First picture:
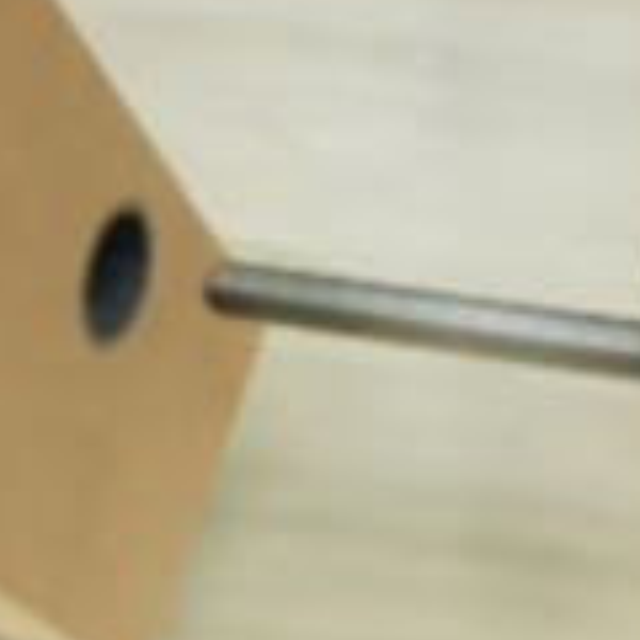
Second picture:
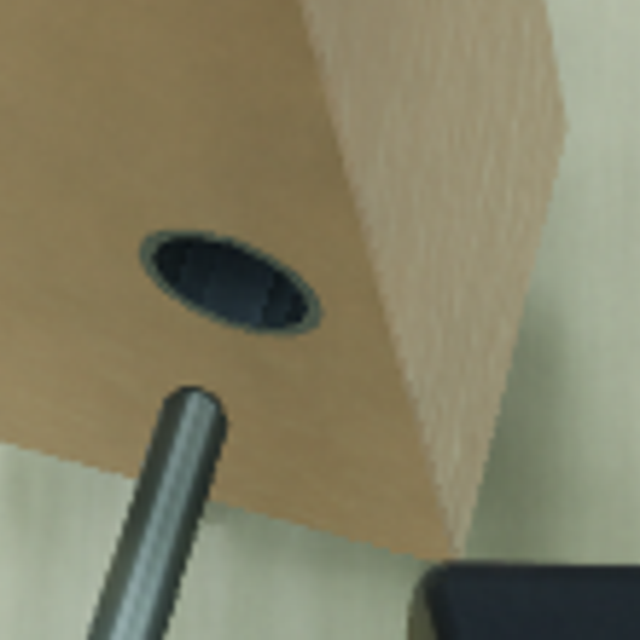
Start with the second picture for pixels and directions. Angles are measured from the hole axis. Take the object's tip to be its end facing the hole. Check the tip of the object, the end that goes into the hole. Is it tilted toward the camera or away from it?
Away from it
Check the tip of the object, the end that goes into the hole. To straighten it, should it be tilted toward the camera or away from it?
Toward the camera
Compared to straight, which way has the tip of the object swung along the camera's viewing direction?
Away from the camera
